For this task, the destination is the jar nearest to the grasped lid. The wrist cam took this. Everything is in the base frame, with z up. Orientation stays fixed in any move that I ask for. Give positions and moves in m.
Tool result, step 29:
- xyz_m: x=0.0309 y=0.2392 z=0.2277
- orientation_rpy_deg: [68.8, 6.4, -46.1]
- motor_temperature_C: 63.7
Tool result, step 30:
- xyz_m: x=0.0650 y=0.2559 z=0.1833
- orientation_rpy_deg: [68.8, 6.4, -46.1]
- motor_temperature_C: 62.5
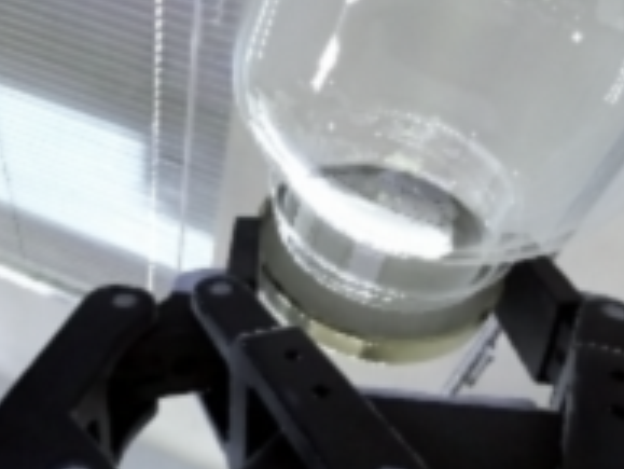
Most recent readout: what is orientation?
[68.8, 6.4, -46.1]

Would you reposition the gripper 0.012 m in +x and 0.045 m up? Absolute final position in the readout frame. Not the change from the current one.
x=0.0770 y=0.2559 z=0.2283

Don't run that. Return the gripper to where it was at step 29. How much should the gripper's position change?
x=-0.0341 y=-0.0167 z=0.0444
